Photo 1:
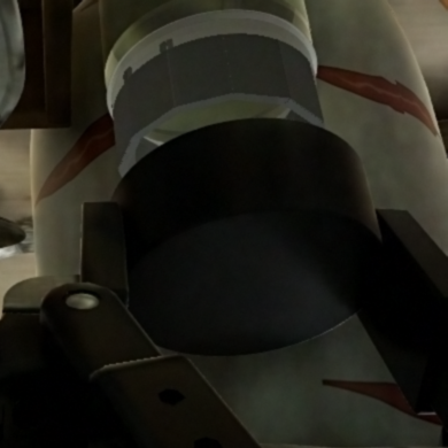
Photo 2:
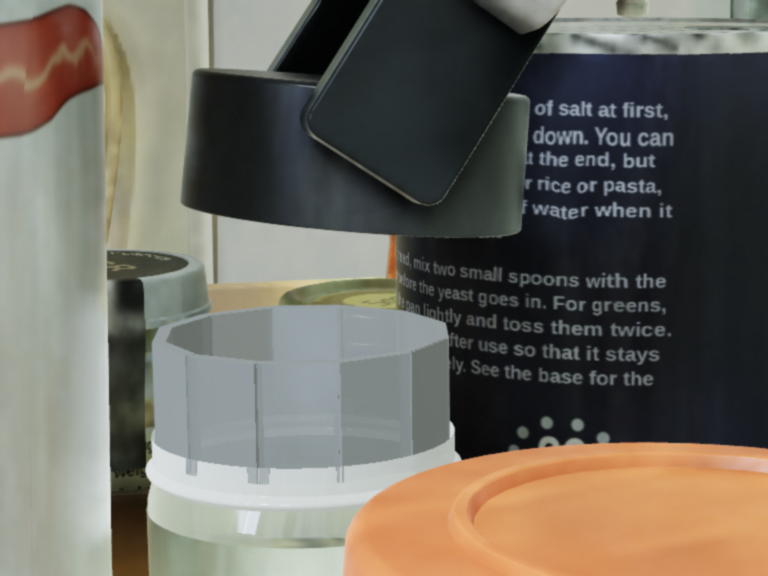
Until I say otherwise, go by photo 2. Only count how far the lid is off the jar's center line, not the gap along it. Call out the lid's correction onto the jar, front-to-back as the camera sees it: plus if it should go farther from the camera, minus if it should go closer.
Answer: -2.6 mm
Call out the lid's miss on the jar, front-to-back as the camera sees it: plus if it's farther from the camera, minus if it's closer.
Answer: +2.6 mm
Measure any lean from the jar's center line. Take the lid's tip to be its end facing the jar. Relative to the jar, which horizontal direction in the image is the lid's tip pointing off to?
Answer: Left
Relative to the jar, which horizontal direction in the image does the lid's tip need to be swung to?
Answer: Right
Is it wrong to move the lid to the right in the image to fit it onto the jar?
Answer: Yes
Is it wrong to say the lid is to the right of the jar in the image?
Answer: No
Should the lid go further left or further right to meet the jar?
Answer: left
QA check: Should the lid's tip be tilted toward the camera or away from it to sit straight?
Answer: The tip should be tilted 2° away from the camera.
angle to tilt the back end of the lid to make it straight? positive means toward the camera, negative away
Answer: +2°
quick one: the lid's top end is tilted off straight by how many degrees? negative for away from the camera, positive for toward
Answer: -2°
